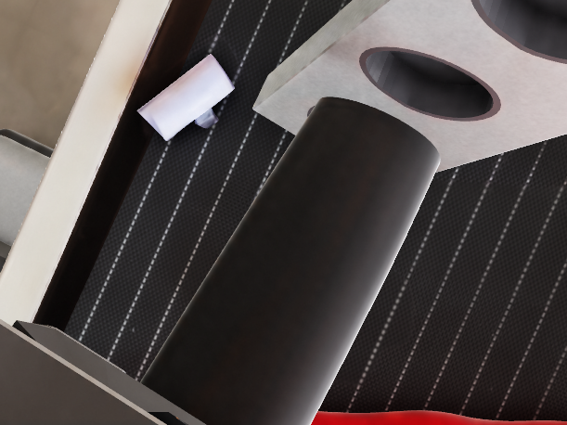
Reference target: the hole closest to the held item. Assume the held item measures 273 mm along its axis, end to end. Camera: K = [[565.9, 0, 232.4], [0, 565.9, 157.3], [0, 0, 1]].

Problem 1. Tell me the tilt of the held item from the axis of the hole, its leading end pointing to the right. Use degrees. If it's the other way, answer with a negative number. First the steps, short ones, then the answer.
Leading end at (378, 131)
50 mm back along its center line: (307, 258)
If it were straight, that would be at (326, 267)
The difference has a component of 20.8 px to the left
At about 3.35 px/mm, that's 20.8 / 3.35 = 6.2 mm
Its tail end leans asin(6.2 / 50) = 7° that way, so its leading end points to the right
So: 7
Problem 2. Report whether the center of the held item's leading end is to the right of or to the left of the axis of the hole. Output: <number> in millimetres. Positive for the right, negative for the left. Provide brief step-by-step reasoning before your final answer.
Leading end at (378, 131), hole at (426, 85)
Gap along the axis ≈ 25.5 mm
Pushed straight in, it lands at (400, 71)
Its miss has a component of 28.8 px to the left
Scale that way ≈ 2.94 px/mm
Offset = 28.8 / 2.94 = 9.8 mm
So: -9.8
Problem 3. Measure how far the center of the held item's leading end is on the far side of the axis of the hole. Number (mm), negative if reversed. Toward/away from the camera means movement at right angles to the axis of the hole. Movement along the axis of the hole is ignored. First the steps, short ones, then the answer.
Leading end at (378, 131), hole at (426, 85)
Gap along the axis ≈ 25.5 mm
Pushed straight in, it lands at (400, 71)
Its miss has a component of 5.7 px nearer to the camera
Scale that way ≈ 1.67 px/mm
Offset = 5.7 / 1.67 = 3.4 mm
So: -3.4
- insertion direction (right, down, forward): [0.41, -0.84, 0.36]
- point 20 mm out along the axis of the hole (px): (409, 132)
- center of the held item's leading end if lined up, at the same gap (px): (404, 145)
